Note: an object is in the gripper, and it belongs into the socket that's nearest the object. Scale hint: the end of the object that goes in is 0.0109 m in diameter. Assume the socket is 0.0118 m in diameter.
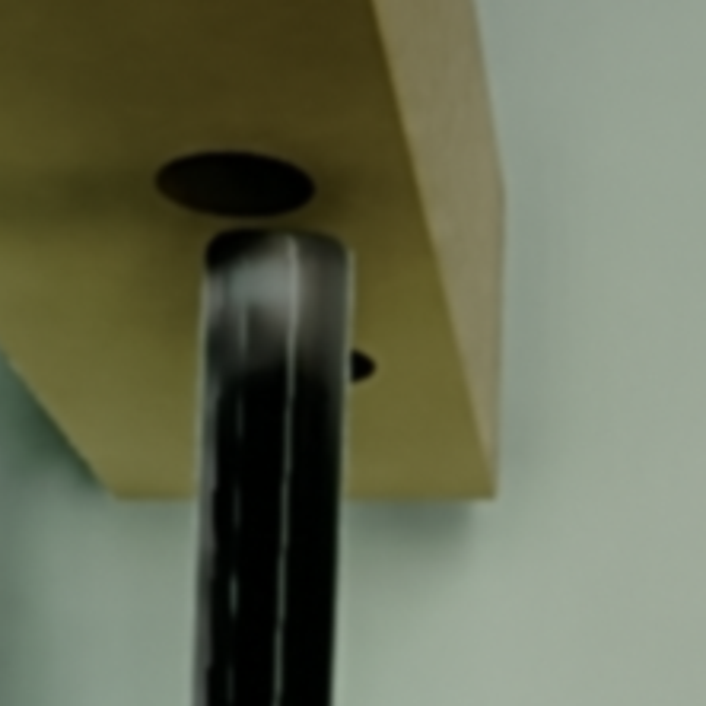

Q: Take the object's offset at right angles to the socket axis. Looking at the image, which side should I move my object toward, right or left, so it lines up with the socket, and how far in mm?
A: Left, 3 mm
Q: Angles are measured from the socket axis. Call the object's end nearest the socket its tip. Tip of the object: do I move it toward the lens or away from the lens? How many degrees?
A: Away from the lens, 17°
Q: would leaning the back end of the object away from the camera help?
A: no
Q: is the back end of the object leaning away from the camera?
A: yes
